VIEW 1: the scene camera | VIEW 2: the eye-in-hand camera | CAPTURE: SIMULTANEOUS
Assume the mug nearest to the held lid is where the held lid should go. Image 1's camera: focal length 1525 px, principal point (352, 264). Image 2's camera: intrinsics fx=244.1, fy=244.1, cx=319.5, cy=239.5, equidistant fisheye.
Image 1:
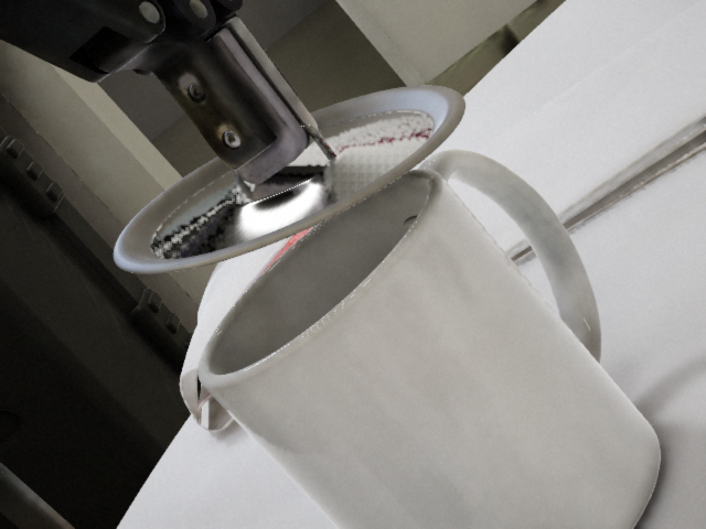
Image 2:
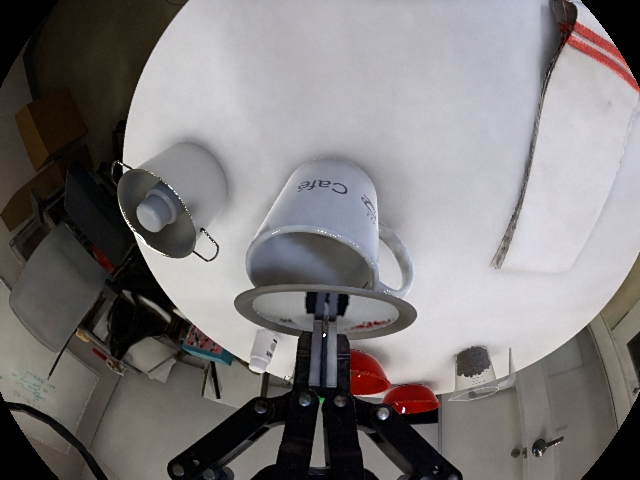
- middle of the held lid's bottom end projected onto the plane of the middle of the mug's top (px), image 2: (329, 289)
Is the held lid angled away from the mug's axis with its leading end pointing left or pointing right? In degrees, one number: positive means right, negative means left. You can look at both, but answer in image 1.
-15
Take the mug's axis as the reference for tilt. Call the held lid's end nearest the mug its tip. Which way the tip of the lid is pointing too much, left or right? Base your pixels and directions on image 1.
It points too much to the left.
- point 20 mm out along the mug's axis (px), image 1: (263, 214)
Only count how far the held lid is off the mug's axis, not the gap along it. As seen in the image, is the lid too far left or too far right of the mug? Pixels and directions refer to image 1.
Too far right
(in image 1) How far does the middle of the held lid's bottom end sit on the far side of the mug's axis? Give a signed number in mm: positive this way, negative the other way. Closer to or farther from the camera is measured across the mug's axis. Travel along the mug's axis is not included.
8.2
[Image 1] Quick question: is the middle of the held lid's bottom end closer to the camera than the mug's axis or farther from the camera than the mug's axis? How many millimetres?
farther, 8.2 mm
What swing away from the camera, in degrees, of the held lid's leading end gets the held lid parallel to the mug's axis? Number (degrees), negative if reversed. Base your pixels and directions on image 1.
-5
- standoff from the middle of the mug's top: 19.5 mm
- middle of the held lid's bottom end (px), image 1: (291, 183)
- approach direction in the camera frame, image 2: [0.16, -0.64, 0.75]
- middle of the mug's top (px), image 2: (309, 282)
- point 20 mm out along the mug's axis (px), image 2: (302, 309)
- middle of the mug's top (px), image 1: (314, 270)
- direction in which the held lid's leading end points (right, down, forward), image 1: [0.40, 0.86, 0.33]
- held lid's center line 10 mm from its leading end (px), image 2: (323, 333)
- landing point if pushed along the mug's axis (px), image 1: (339, 238)
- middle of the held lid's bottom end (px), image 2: (325, 316)
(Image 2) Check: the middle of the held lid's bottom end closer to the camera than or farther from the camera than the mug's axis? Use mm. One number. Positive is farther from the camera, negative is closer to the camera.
2.4
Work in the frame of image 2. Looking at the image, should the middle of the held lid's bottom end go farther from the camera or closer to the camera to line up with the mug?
closer
